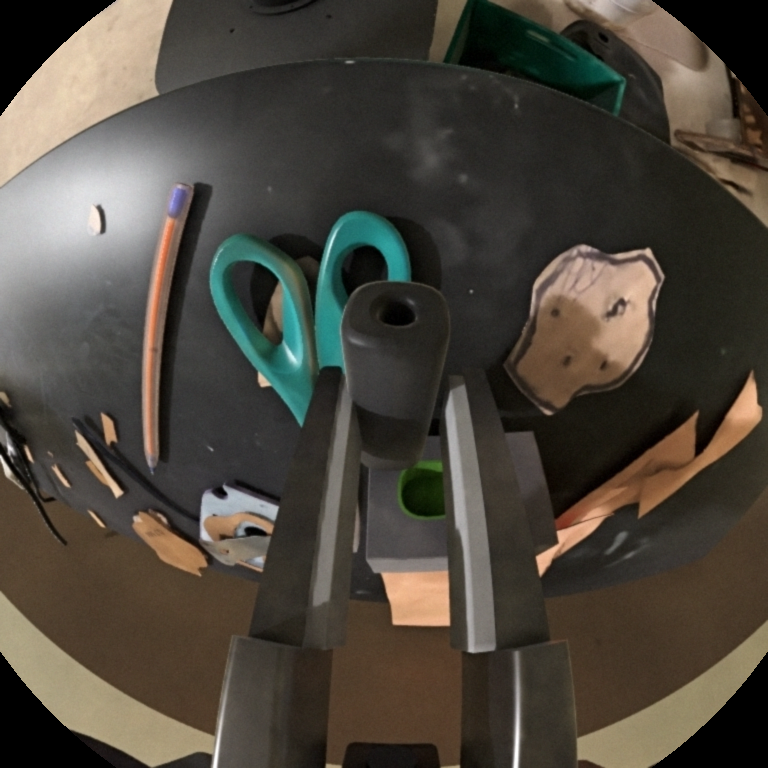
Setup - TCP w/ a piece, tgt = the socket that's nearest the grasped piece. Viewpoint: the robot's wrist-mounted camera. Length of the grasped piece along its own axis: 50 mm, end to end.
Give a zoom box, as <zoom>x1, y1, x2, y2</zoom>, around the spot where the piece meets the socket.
<zoom>220, 190, 650, 620</zoom>
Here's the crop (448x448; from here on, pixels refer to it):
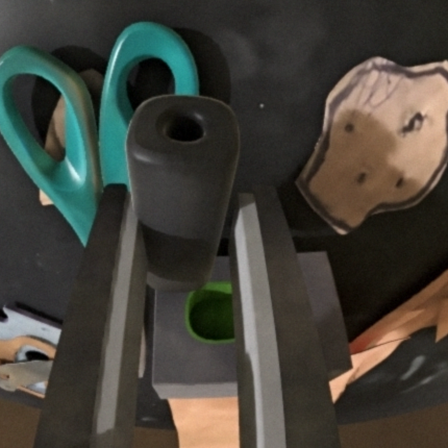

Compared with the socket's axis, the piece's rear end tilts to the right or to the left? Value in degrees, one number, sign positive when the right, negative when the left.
4.3

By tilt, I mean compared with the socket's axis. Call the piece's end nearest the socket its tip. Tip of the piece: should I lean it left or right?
Right.

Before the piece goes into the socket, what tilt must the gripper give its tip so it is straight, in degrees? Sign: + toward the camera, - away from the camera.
+5.4°

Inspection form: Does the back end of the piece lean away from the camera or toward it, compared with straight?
The back end leans 5.4° toward the camera.

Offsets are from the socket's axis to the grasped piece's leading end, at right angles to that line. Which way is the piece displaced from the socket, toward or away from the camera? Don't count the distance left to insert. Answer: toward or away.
away

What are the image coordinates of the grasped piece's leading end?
(177, 263)

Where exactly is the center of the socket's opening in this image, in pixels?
(222, 311)

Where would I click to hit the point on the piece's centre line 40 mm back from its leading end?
(185, 163)

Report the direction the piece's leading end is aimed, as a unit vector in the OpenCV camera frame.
[-0.02, 0.57, 0.82]

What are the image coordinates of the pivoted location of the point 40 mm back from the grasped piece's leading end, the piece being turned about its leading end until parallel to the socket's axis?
(169, 146)
